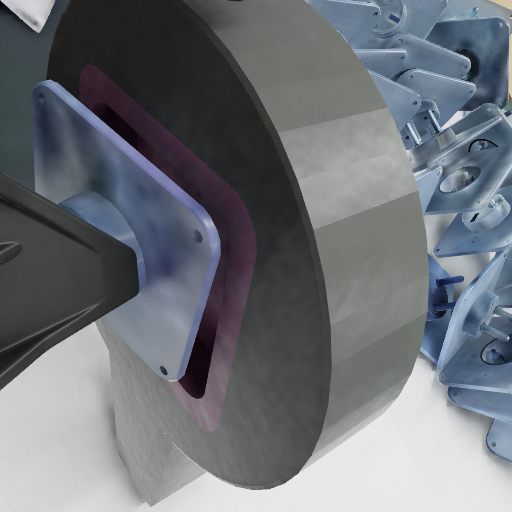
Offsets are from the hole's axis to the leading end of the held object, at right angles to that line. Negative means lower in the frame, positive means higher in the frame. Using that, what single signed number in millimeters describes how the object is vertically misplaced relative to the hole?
+6.1 mm
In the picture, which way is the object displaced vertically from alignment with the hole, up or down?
Up
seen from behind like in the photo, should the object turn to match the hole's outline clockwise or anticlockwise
anticlockwise
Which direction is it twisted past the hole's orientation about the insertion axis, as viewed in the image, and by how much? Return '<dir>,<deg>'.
clockwise,8
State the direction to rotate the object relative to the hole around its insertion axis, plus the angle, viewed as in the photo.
counterclockwise, 8°
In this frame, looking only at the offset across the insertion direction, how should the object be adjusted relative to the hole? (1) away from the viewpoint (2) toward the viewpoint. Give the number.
1
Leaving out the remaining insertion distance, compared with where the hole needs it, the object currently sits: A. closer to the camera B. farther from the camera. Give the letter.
A
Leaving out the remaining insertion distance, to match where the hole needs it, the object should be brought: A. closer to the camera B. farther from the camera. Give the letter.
B
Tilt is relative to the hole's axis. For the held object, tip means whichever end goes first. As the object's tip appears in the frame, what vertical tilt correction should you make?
Tip tilted down
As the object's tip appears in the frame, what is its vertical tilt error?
Tip tilted up
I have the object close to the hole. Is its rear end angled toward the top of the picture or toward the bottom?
Bottom
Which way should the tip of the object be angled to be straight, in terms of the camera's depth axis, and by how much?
Toward the camera, 6°
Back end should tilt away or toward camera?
away
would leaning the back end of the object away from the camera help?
yes
